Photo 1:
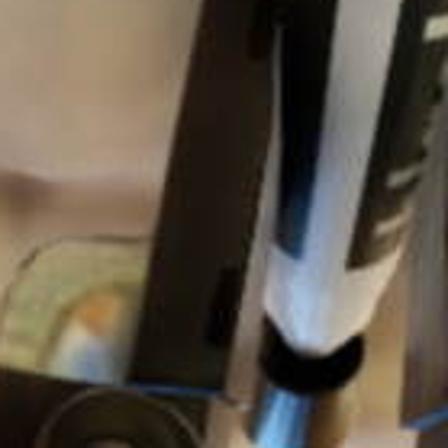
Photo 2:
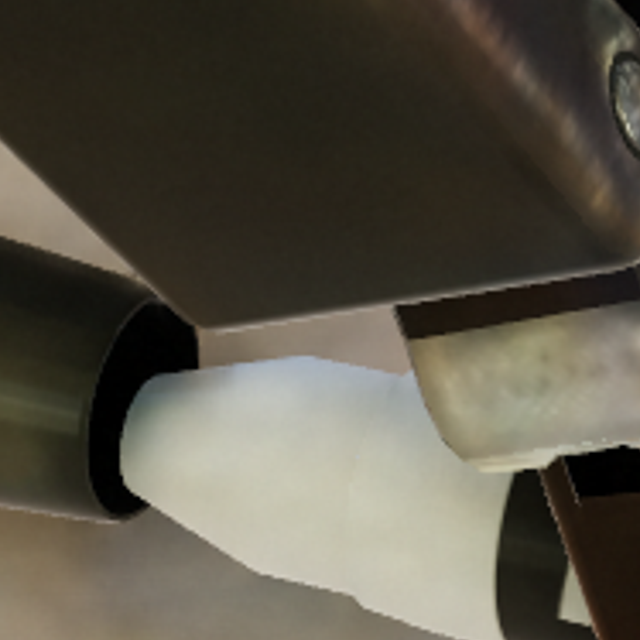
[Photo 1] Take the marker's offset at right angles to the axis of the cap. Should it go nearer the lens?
Yes

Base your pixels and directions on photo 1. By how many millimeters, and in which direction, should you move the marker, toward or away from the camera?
2 mm toward the camera

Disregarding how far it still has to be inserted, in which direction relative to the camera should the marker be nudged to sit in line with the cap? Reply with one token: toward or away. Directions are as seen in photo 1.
toward
